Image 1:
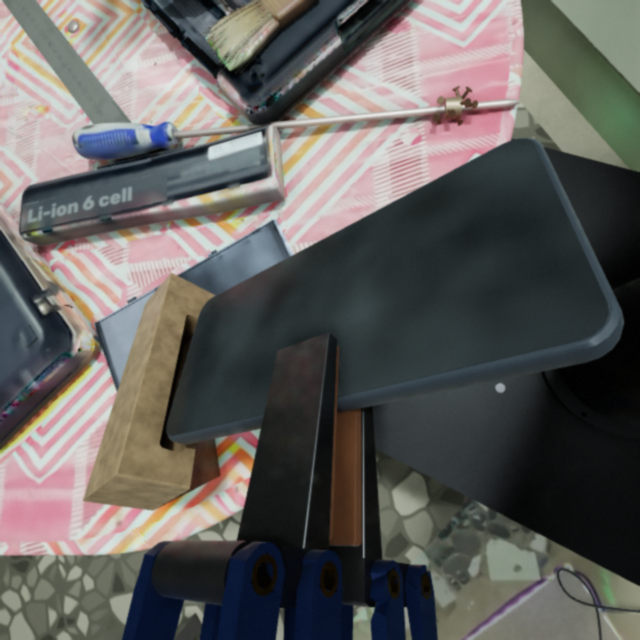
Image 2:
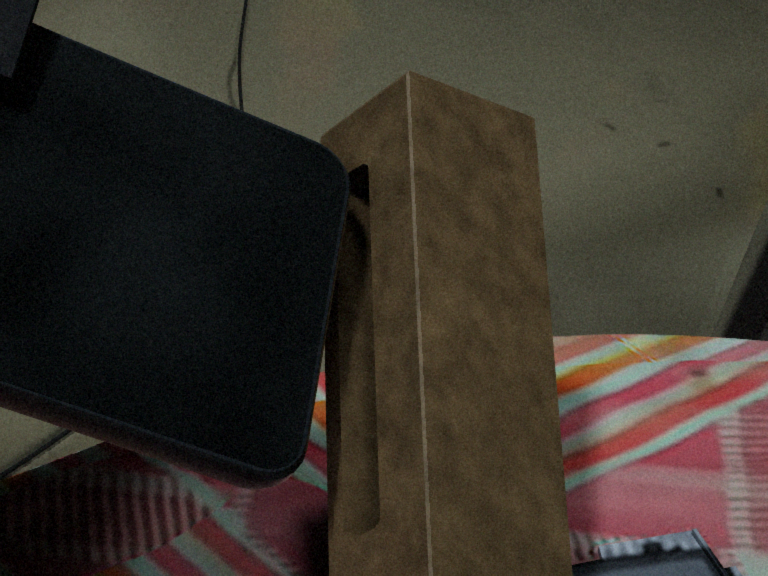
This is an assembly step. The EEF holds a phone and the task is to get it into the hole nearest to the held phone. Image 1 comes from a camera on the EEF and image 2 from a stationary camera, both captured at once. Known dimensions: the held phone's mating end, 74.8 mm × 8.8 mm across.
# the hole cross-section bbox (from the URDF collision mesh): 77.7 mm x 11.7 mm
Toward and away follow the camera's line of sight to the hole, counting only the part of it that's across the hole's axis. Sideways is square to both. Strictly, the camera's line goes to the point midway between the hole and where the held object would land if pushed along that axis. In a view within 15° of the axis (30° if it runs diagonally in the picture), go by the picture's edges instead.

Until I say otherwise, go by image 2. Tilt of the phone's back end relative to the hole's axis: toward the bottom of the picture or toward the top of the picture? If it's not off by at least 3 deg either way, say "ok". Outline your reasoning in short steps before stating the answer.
Leading end at [324, 322]
50 mm back along its center line: [81, 231]
If it were straight, that would be at [91, 261]
The difference has a component of 27.7 px toward the top of the picture
At about 5.58 px/mm, that's 27.7 / 5.58 = 5.0 mm
Its back end leans asin(5.0 / 50) = 6° that way, so its leading end points toward the bottom of the picture
Answer: up

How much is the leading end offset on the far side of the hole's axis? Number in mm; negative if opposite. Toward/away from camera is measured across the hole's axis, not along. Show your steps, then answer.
Image 2: leading end at [324, 322], hole at [356, 343]
Image 1: leading end at [190, 367], hole at [185, 374]
Let g be the gap along the axis, d the offset away from image 2's camera, and s the offset downward in image 2
s ≈ -2.4 mm
In image 2 it looks 6.9 mm out along the axis: 0.84 g + 0.55 d = 6.9
In image 1 it looks -1.3 mm across the axis (down is positive): 1.0 d - 0.06 s = -1.3
Solving: g = 9.2 mm, d = -1.4 mm
Answer: -1.4

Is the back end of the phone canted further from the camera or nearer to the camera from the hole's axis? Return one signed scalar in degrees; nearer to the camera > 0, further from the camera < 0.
-13

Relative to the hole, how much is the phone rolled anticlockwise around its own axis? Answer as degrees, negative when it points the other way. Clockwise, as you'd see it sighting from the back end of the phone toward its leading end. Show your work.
Across its leading end, its midline runs from [297, 479] to [349, 182]
Matched to the hole, that would run from [297, 479] to [349, 182]
So it's rolled about 0°
Answer: 0

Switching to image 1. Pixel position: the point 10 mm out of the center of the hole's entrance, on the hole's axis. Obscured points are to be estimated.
[196, 365]

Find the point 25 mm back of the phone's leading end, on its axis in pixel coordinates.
[224, 353]

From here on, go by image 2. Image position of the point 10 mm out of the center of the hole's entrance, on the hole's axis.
[314, 332]

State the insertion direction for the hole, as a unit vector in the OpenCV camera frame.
[0.80, 0.23, 0.55]

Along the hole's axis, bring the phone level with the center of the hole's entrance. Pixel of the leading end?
[363, 332]

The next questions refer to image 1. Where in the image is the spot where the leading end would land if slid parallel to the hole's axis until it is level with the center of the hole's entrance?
[180, 375]
